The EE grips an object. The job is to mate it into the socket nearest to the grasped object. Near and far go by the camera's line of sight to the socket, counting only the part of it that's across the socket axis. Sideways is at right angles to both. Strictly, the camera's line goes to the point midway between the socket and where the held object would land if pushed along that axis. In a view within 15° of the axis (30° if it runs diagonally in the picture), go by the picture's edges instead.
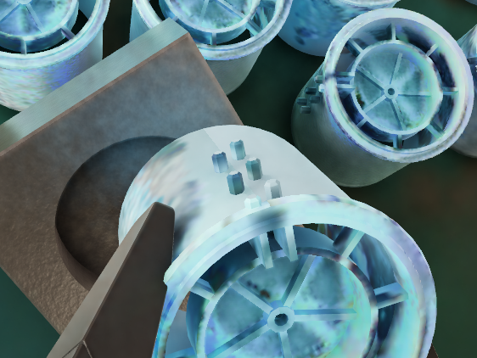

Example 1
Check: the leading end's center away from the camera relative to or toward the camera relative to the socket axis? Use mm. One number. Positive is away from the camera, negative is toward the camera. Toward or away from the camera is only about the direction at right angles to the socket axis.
-7.7
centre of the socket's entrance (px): [150, 225]
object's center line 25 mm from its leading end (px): [252, 272]
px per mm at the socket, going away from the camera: 3.2
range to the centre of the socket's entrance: 21.6 cm
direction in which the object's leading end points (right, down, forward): [-0.28, -0.39, 0.88]
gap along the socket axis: 37.7 mm
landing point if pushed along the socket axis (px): [193, 177]
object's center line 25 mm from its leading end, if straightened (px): [252, 271]
